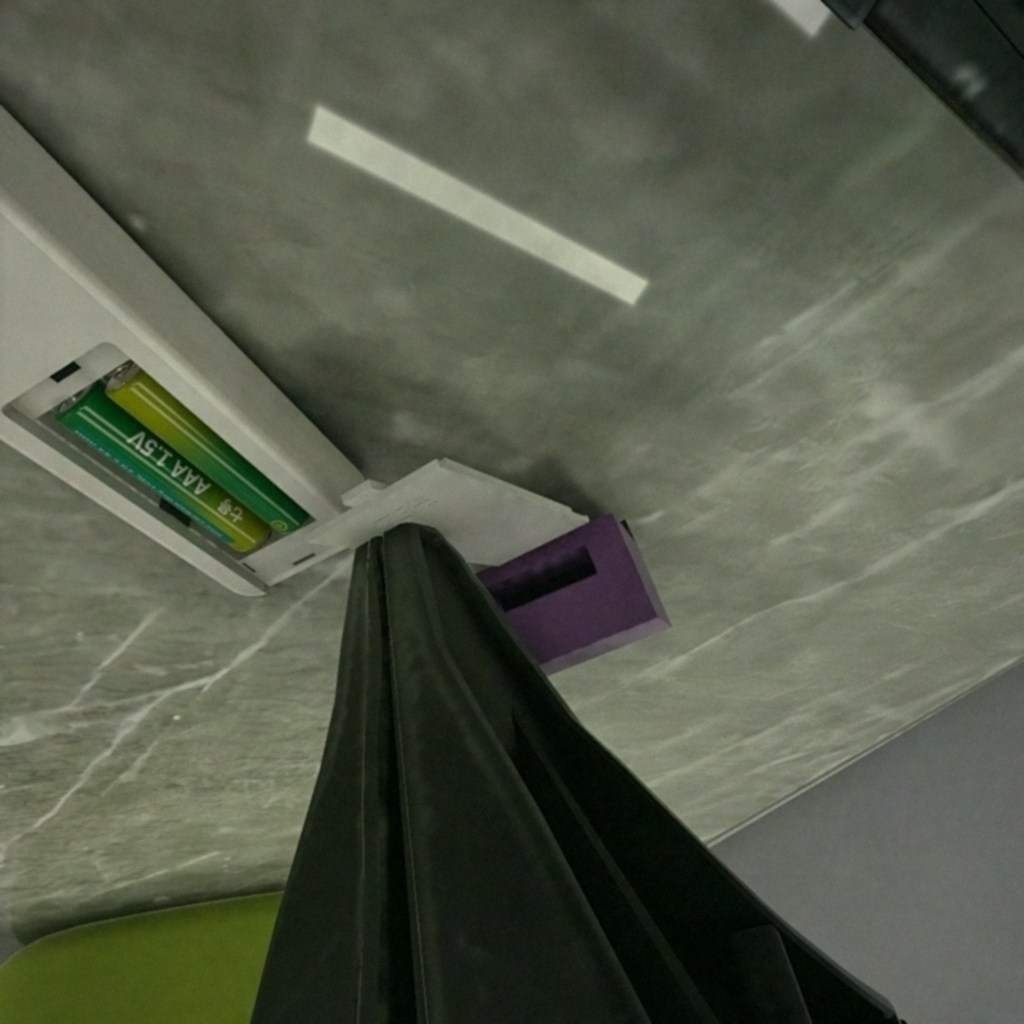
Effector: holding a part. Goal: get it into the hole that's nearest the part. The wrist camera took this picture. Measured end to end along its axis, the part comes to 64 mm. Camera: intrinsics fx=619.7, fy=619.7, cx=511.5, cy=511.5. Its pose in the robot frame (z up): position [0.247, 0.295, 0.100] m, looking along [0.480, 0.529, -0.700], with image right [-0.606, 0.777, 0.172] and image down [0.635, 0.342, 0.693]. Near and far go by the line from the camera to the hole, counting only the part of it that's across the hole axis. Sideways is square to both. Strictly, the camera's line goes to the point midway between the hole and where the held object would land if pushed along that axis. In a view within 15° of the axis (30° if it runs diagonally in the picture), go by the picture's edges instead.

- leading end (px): [543, 541]
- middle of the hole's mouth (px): [534, 583]
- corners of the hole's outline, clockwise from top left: [474, 593], [585, 544], [597, 573], [483, 621]
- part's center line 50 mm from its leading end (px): [415, 511]
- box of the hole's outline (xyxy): [474, 544, 597, 621]
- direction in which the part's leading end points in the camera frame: [0.43, 0.13, 0.89]
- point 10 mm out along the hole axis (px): [520, 577]
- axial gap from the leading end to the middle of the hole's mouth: 2 mm
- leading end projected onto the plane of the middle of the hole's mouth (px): [545, 543]
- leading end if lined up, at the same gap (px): [532, 582]
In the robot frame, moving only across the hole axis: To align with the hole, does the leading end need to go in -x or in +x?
+x
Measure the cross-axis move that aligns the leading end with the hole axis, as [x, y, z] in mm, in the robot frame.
[6.6, 0.4, 6.7]
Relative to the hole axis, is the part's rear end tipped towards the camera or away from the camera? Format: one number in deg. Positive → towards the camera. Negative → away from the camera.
-4
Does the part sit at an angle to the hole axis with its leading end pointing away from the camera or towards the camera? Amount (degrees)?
towards, 4°
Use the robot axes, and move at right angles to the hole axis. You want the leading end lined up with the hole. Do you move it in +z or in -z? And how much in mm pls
+z, 7 mm
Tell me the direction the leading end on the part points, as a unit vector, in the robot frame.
[0.25, 0.85, -0.46]
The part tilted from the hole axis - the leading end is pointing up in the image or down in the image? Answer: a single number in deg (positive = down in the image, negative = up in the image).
-8
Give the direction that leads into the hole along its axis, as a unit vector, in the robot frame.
[0.39, 0.81, -0.43]
